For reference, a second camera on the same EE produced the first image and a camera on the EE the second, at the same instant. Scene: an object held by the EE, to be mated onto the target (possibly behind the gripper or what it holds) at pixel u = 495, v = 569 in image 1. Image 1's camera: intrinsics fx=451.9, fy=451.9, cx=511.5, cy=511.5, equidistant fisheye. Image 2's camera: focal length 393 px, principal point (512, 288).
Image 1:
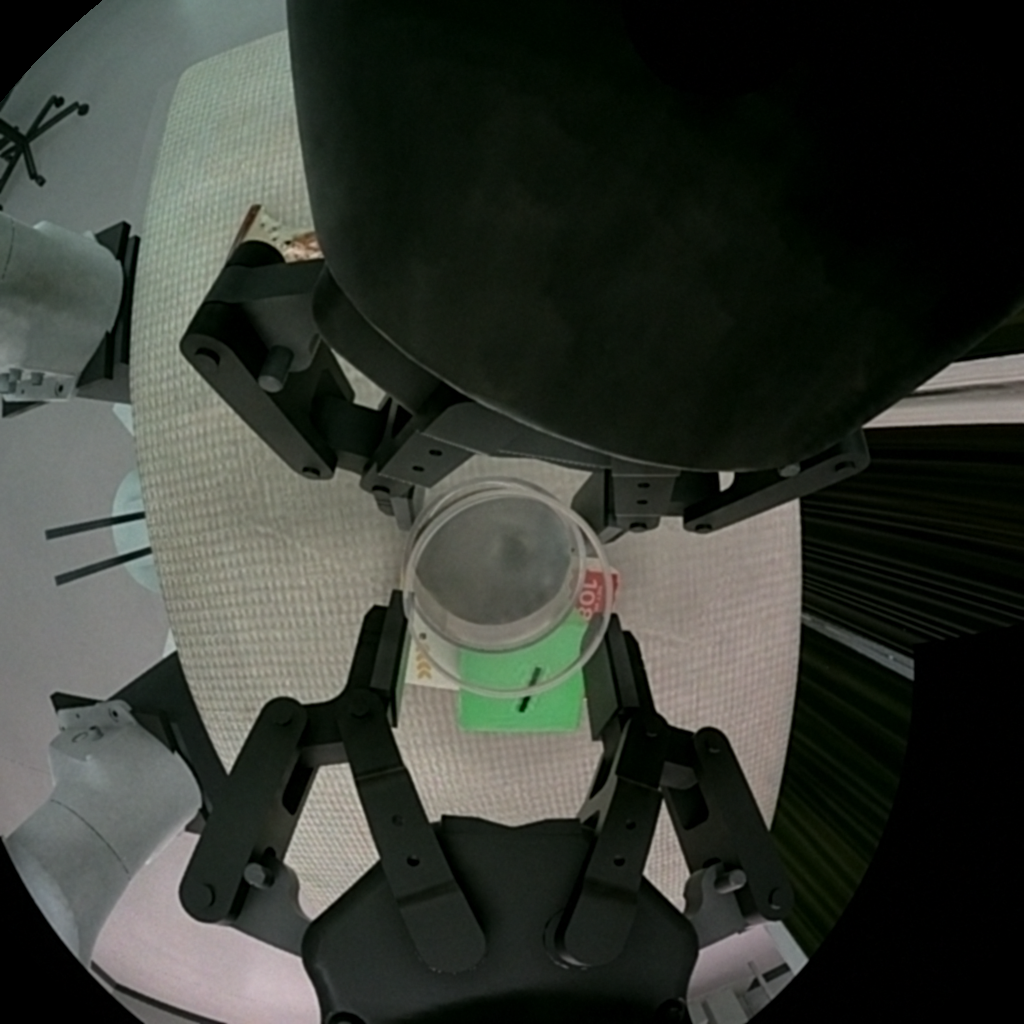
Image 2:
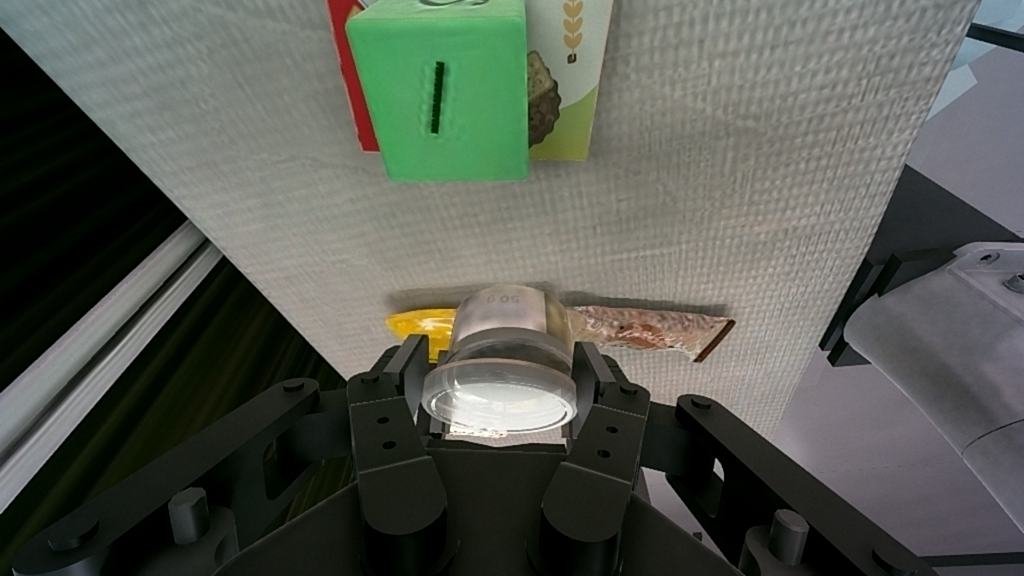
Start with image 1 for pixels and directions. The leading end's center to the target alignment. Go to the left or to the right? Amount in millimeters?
left, 1.6 mm

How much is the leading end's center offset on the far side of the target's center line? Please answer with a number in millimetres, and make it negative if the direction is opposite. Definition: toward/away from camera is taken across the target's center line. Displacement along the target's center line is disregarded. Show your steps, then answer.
Image 1: leading end at (508, 593), target at (495, 569)
Image 2: leading end at (500, 392), target at (510, 384)
Let g be the gap along the axis, d the offset away from image 1's camera, and s the offset to the right in image 1
s ≈ 1.6 mm
In image 1 it looks 8.2 mm out along the axis: 0.24 g + 0.97 d - 0.02 s = 8.2
In image 2 it looks 3.3 mm out along the axis: 0.84 g - 0.5 d + 0.21 s = 3.3
Solving: g = 7.5 mm, d = 6.6 mm
So: 6.6

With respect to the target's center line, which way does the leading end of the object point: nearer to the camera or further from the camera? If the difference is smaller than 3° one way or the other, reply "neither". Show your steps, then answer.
Leading end at (508, 593)
10 mm back along its center line: (513, 597)
If it were straight, that would be at (511, 603)
The difference has a component of 5.1 px nearer to the camera
At about 3.37 px/mm, that's 5.1 / 3.37 = 1.5 mm
Its tail end leans asin(1.5 / 10) = 9° that way, so its leading end points further from the camera
So: further

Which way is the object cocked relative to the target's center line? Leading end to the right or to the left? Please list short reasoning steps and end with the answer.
Leading end at (508, 593)
10 mm back along its center line: (513, 597)
If it were straight, that would be at (511, 603)
The difference has a component of 3.4 px to the right
At about 3.57 px/mm, that's 3.4 / 3.57 = 1.0 mm
Its tail end leans asin(1.0 / 10) = 6° that way, so its leading end points to the left
So: left

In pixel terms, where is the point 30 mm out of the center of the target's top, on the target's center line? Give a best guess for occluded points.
(503, 597)

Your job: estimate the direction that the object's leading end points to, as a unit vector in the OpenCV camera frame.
[-0.15, 0.07, 0.99]

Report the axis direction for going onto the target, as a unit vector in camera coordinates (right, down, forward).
[-0.10, -0.11, 0.99]

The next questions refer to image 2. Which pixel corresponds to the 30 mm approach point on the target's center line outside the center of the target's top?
(509, 453)

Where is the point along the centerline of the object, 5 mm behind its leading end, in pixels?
(499, 404)

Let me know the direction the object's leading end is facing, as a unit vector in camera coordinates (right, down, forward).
[0.04, -0.81, 0.59]

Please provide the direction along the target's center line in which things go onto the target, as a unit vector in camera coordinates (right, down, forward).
[0.01, -0.69, 0.72]

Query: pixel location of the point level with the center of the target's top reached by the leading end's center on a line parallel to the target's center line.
(501, 376)

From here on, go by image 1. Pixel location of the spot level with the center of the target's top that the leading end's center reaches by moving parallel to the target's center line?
(506, 587)
